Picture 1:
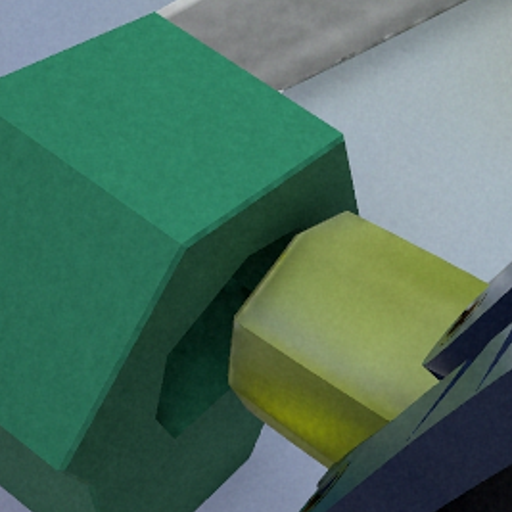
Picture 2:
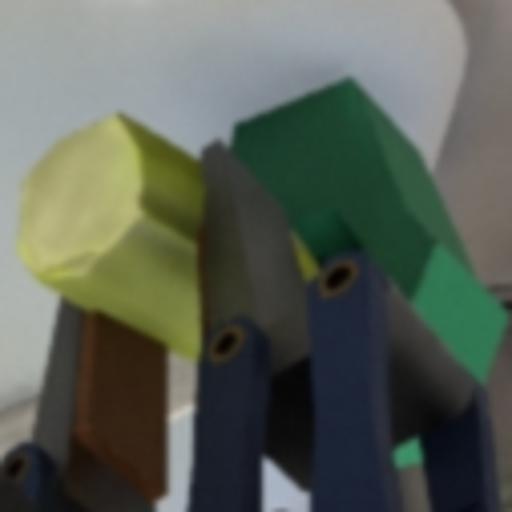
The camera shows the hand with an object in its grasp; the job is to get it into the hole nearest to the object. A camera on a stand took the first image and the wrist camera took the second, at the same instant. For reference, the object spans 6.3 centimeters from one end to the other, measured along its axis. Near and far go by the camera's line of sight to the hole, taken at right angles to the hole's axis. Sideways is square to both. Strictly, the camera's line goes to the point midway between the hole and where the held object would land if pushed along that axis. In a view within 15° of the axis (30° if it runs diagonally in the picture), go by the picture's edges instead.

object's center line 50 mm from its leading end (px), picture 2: (123, 219)
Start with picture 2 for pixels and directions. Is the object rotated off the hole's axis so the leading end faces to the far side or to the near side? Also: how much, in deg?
far side, 6.0°
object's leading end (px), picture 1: (291, 302)
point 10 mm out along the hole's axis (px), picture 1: (291, 369)
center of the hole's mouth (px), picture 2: (297, 287)
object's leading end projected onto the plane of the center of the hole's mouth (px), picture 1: (267, 285)
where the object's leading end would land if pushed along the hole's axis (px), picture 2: (276, 316)
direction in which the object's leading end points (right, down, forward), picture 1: [-0.83, -0.47, 0.31]
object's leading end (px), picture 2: (264, 308)
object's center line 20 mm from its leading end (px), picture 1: (404, 374)
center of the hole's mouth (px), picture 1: (237, 329)
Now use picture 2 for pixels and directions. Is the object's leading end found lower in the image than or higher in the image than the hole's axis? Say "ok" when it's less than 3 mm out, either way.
lower
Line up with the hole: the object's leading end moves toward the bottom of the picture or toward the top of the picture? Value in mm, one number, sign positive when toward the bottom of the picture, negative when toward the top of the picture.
-8
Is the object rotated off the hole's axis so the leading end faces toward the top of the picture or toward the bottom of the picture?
up
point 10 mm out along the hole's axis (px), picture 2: (271, 267)
